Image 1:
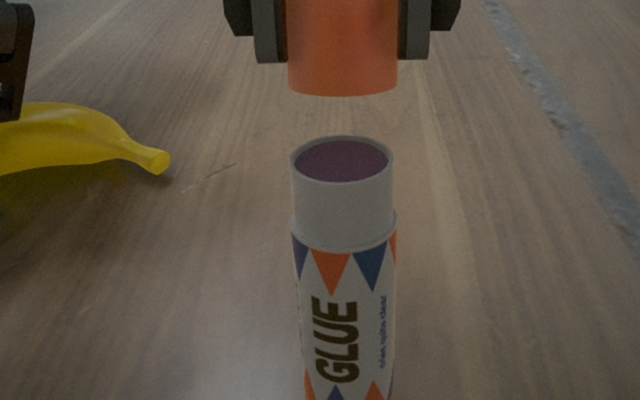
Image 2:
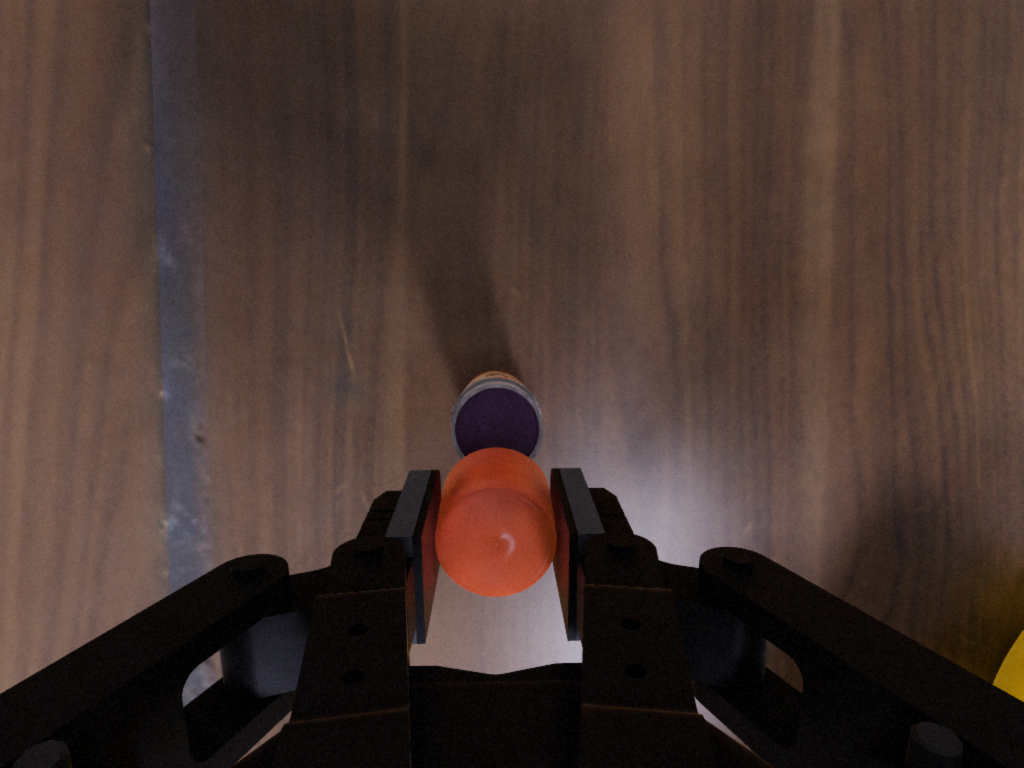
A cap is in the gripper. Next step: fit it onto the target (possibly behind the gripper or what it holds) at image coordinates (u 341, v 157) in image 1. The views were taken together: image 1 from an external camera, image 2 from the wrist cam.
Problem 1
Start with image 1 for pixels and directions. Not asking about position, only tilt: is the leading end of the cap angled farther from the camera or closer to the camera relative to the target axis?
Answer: closer
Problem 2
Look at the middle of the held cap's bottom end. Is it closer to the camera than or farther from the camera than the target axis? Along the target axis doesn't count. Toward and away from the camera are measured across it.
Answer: farther
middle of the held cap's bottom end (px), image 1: [342, 84]
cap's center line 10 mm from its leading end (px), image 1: [342, 43]
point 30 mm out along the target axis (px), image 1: [337, 33]
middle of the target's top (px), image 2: [497, 430]
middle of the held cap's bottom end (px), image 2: [496, 499]
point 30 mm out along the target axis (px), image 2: [498, 446]
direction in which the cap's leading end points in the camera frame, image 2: [-0.02, -0.22, 0.98]
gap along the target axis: 1.2 cm
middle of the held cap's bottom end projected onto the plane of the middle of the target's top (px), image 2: [496, 489]
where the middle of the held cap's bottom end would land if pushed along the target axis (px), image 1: [343, 127]
